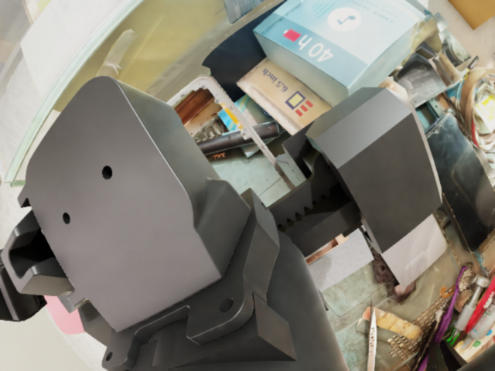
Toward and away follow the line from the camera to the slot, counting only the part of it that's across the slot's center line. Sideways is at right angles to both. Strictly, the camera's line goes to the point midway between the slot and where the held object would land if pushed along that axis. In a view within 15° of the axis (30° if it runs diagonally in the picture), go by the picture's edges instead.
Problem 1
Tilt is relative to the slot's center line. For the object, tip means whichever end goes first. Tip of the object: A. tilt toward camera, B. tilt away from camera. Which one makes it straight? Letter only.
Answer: B
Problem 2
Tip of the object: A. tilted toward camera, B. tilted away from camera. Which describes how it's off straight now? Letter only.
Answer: A
